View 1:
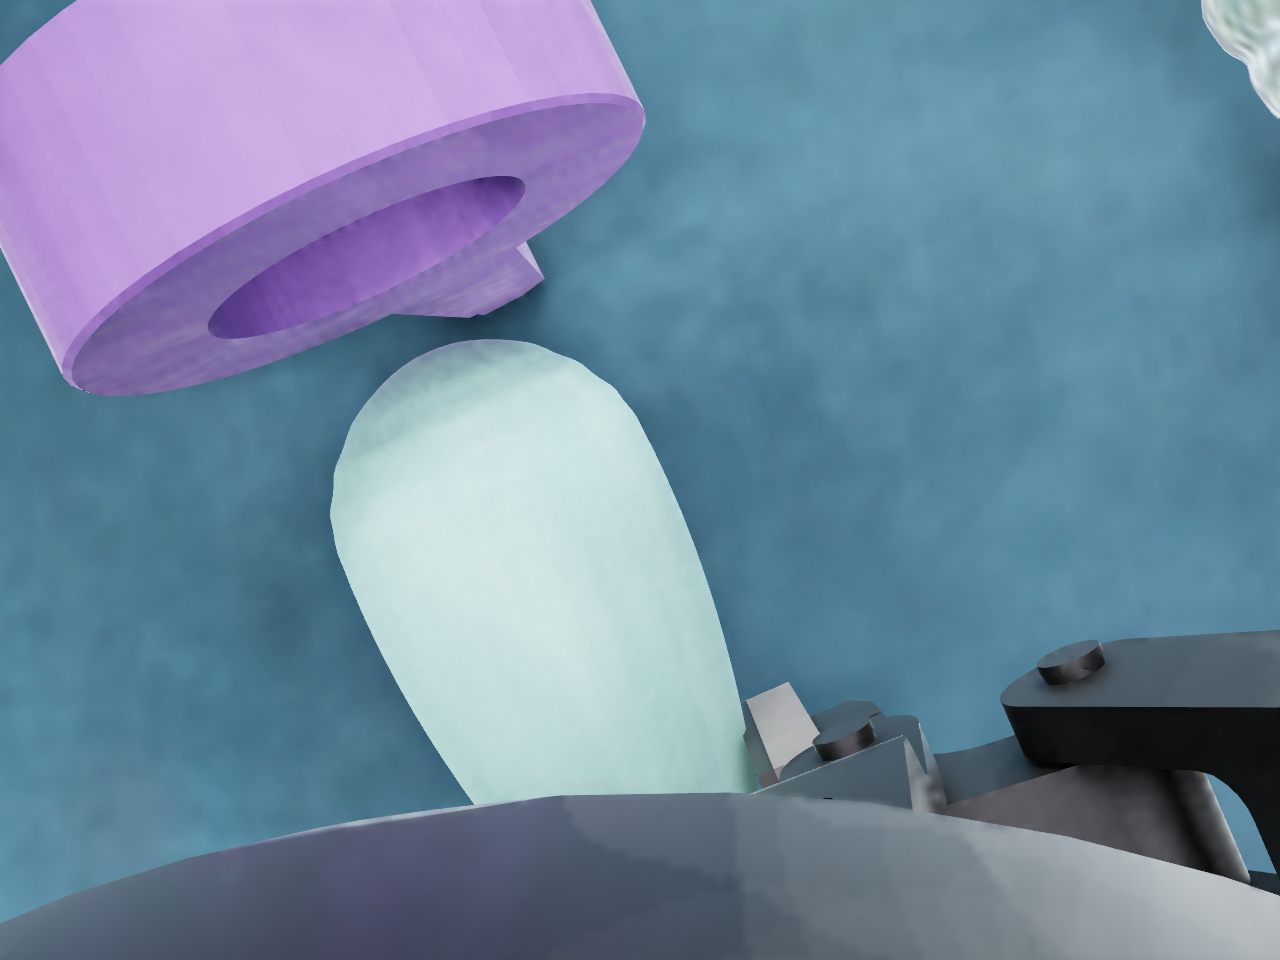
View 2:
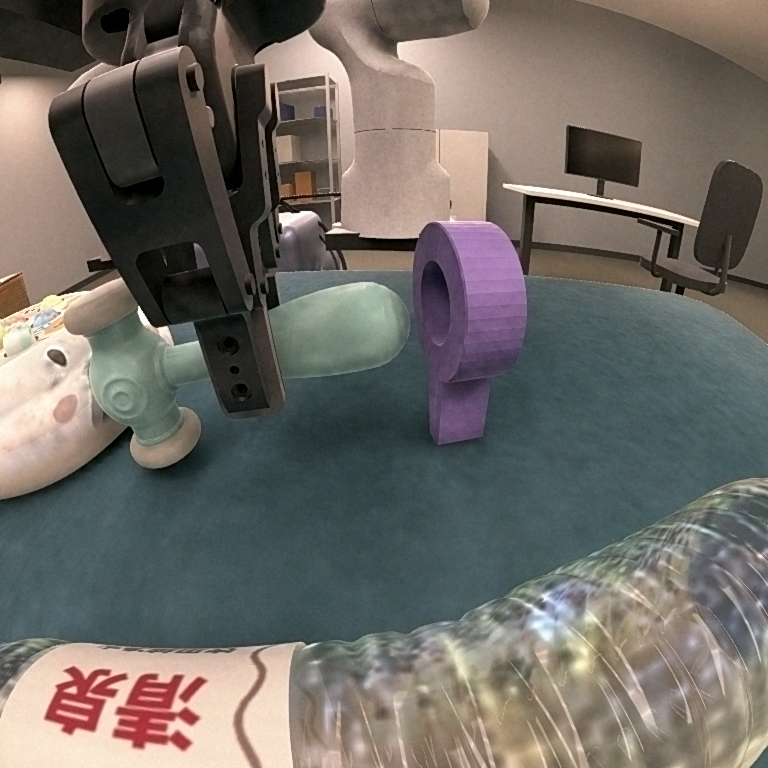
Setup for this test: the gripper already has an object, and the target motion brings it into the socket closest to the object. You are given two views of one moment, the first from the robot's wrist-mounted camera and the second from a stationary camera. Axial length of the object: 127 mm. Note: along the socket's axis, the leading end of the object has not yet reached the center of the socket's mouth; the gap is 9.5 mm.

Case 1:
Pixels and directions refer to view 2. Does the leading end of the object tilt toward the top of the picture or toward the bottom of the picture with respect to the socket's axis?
Up

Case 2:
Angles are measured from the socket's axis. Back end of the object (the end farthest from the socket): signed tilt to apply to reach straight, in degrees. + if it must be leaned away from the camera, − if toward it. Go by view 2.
-4°

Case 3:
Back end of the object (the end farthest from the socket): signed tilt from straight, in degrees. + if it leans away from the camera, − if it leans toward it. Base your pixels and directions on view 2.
4°

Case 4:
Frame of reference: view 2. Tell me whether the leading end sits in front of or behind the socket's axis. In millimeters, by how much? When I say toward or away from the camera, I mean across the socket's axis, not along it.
1 mm behind

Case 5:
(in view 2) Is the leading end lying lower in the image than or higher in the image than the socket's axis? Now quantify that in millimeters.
4 mm lower

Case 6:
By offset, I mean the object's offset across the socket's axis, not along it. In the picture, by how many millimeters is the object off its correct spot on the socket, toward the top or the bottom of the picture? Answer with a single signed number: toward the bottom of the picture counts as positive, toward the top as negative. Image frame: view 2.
+4 mm

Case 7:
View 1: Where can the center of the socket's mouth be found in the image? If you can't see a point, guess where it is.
(370, 260)

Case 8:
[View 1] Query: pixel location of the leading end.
(427, 352)

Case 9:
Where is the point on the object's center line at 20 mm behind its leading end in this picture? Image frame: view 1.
(514, 538)

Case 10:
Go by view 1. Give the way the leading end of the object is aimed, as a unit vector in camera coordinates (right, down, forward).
[-0.41, -0.91, -0.09]

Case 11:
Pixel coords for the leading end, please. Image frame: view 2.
(409, 316)

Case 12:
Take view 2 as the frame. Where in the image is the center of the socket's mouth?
(434, 302)

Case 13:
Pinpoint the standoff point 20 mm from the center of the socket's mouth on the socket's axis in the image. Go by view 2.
(379, 307)

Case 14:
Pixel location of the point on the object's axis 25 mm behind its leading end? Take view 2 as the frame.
(340, 329)

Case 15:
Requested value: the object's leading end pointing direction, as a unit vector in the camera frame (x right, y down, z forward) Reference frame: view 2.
[0.98, -0.20, 0.08]

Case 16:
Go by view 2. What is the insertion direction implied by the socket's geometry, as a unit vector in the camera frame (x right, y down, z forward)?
[0.98, -0.13, 0.16]

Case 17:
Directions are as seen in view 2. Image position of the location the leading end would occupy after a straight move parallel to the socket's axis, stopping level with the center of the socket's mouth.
(434, 314)

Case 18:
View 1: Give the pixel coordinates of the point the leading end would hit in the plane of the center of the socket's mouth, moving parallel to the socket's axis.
(384, 264)

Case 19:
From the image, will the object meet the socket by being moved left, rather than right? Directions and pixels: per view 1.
Yes

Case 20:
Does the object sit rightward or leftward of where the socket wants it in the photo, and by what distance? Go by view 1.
Rightward, 1 mm
